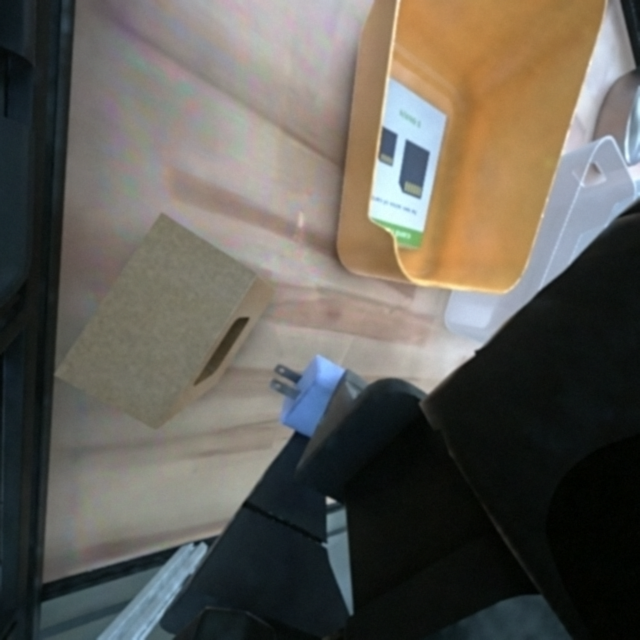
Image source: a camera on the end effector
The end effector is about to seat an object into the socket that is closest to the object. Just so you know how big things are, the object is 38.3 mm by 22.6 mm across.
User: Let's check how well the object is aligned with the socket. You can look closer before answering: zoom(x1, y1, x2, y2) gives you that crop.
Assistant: zoom(120, 260, 360, 500)
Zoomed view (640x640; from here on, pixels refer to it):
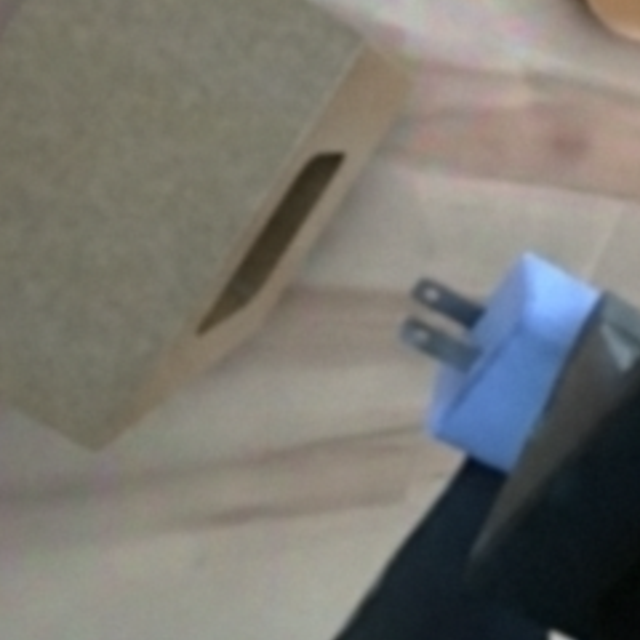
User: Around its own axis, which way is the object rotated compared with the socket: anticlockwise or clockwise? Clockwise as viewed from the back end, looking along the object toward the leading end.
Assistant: anticlockwise
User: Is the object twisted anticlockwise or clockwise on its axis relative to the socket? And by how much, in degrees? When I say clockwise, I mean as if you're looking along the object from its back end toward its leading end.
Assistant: anticlockwise, 17°
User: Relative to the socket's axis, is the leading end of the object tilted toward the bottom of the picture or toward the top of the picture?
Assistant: down
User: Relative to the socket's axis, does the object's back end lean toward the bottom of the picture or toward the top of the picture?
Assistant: up
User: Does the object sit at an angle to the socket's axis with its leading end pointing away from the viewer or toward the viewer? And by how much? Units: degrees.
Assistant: toward, 8°
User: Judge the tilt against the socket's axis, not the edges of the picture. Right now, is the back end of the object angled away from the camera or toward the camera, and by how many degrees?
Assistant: Away from the camera, 8 degrees
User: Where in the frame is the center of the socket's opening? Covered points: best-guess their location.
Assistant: (278, 236)
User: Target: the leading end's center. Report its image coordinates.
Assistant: (409, 303)
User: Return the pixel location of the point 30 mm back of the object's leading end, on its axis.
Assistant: (532, 368)
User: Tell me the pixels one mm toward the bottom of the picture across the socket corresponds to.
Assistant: 5.4
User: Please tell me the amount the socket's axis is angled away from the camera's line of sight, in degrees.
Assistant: 76°
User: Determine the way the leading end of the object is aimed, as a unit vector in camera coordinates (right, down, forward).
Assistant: [-0.82, -0.52, -0.23]
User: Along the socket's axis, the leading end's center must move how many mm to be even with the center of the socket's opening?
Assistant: 29 mm
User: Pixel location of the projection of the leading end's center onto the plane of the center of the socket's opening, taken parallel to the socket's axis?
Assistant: (281, 226)
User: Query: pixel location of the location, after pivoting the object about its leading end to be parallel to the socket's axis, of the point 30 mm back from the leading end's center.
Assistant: (535, 378)
